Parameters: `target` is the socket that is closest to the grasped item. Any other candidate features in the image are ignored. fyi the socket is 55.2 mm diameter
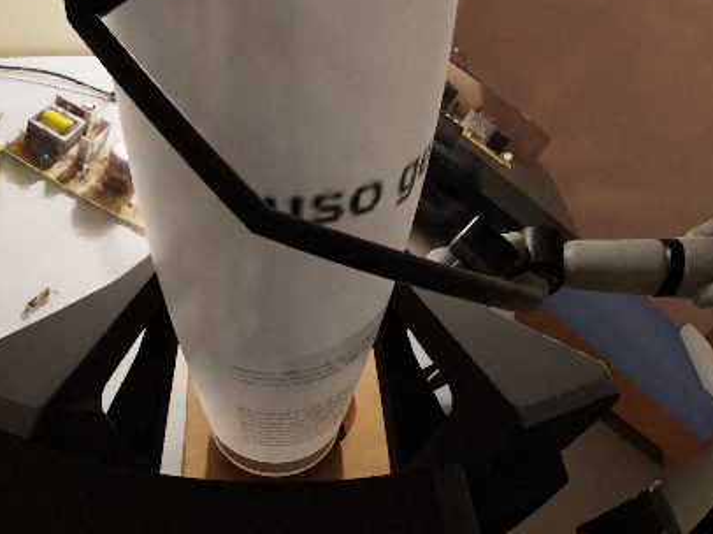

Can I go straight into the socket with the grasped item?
No. Swing the grasped item's back end 9° away from the viewer, pivoting on its leading end. Shift the grasped item 7.8 mm to the right and 11.0 mm away from the viewer. Then slide it straight in.
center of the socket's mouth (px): (294, 405)
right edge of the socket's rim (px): (356, 407)
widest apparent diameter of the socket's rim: 124 px
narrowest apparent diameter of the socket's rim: 98 px
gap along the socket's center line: 4.1 mm
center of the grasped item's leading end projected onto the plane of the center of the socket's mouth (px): (274, 424)
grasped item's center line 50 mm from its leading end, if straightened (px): (278, 353)
